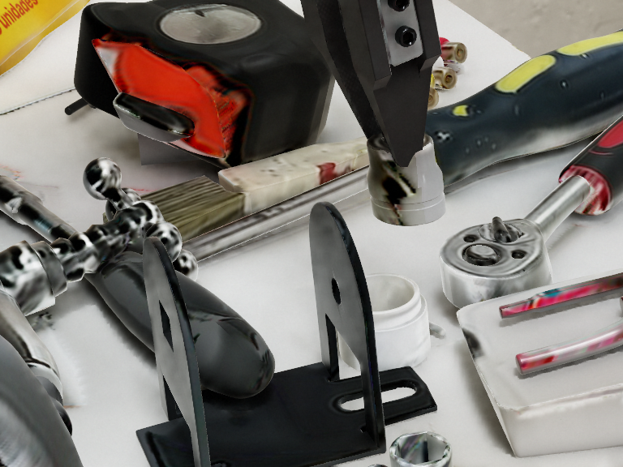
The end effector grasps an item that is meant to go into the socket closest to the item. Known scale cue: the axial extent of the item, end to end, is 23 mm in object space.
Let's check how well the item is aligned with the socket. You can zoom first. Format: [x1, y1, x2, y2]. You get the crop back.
[290, 80, 580, 370]
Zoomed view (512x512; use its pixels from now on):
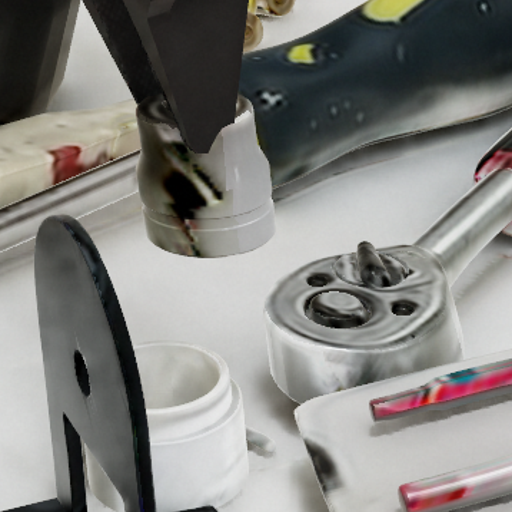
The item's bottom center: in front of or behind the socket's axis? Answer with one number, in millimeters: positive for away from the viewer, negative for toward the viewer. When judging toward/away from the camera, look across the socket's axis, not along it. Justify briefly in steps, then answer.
Bottom at [211, 233], socket at [157, 375]
Gap along the axis ≈ 29.1 mm
Pushed straight in, it lands at [220, 392]
Its miss has a component of 21.0 px toward the viewer
Scale that way ≈ 3.04 px/mm
Offset = 21.0 / 3.04 = 6.9 mm
Answer: -6.9
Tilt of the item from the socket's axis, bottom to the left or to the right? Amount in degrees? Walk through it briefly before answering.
Bottom at [211, 233]
10 mm back along its center line: [206, 176]
If it were straight, that would be at [207, 176]
The difference has a component of 1.1 px to the left
At about 6.38 px/mm, that's 1.1 / 6.38 = 0.2 mm
Its back end leans asin(0.2 / 10) = 1° that way, so its bottom points to the right
Answer: right, 1°
